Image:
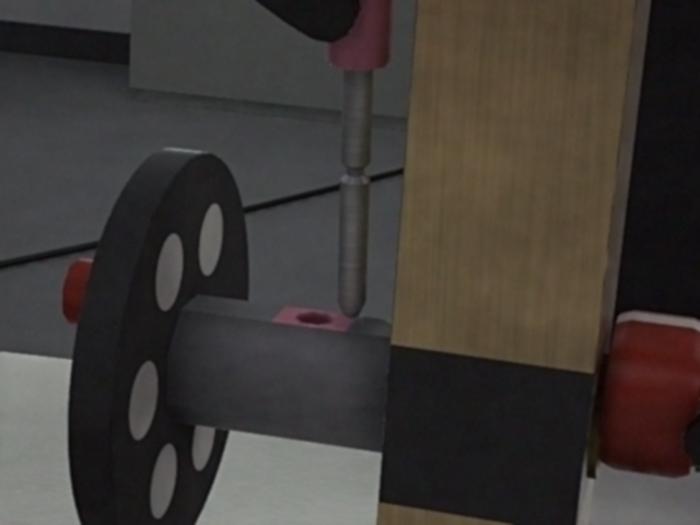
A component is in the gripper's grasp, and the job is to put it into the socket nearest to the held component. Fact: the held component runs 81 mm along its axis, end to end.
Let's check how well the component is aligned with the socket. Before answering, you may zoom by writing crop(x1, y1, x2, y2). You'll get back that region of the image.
crop(230, 130, 450, 350)
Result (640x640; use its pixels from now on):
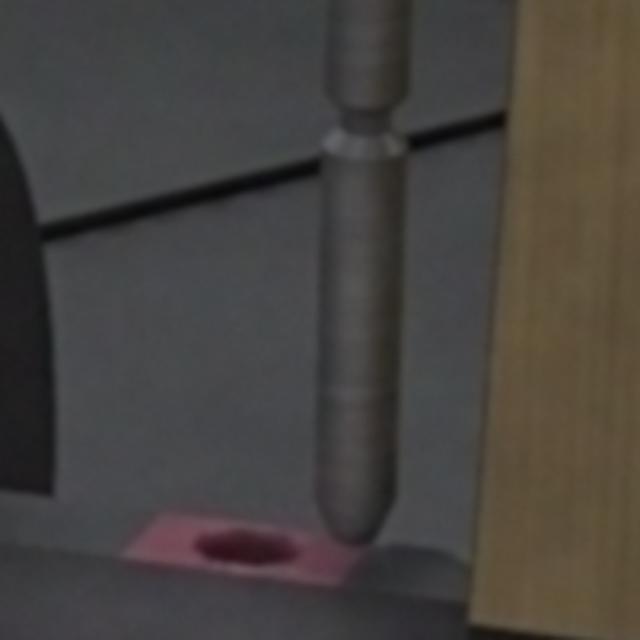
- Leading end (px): [353, 539]
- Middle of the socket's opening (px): [248, 548]
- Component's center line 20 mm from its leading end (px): [361, 283]
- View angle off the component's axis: 64°
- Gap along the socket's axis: 2.4 mm
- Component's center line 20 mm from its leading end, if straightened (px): [372, 272]
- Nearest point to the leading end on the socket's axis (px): [250, 517]
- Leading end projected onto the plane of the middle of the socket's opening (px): [351, 571]

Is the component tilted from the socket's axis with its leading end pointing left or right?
Right

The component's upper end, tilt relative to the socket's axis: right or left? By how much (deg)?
Left, 2°

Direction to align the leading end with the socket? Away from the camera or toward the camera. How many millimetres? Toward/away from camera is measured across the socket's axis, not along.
Away, 3.6 mm

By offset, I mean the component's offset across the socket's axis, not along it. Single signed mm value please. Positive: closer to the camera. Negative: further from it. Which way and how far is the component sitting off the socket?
3.6

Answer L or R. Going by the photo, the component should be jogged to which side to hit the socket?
L

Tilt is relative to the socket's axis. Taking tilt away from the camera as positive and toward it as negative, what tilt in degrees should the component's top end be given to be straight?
+7°

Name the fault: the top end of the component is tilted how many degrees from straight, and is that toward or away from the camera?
7 degrees toward the camera
